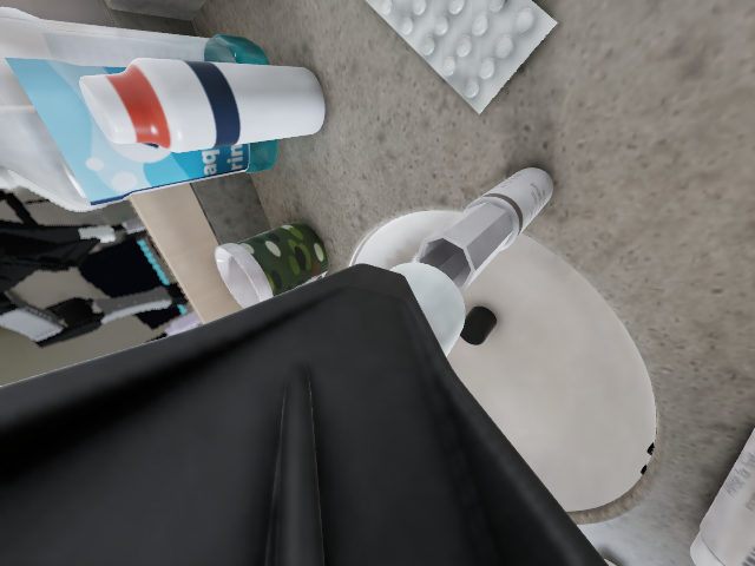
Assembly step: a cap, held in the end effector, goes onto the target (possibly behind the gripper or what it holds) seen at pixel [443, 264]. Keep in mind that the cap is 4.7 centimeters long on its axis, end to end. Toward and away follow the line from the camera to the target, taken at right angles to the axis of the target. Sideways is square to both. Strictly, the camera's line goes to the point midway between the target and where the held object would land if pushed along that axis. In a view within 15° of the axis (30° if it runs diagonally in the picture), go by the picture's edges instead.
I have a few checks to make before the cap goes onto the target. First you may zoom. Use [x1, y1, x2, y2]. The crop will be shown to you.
[380, 190, 560, 370]
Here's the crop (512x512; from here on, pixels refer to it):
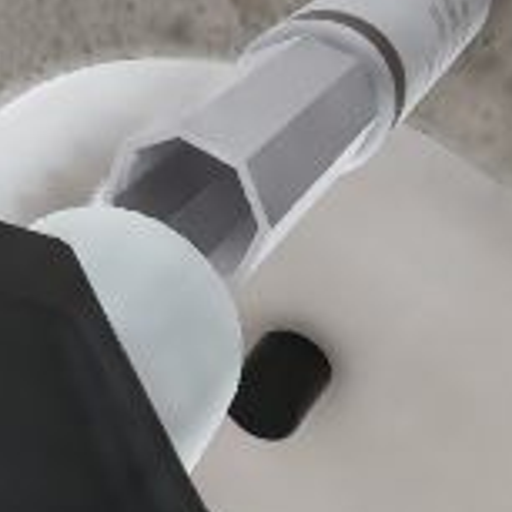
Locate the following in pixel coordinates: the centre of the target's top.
(180, 213)
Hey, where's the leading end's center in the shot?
(115, 325)
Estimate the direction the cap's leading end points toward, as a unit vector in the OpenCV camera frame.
[0.53, -0.34, 0.78]
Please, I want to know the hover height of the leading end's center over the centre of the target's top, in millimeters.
23.0 mm
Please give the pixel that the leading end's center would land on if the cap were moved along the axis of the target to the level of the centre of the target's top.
(206, 238)
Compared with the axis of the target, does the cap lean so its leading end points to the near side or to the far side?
far side
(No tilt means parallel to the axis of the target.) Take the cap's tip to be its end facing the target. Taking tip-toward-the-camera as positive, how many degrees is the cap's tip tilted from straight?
-12.3 degrees
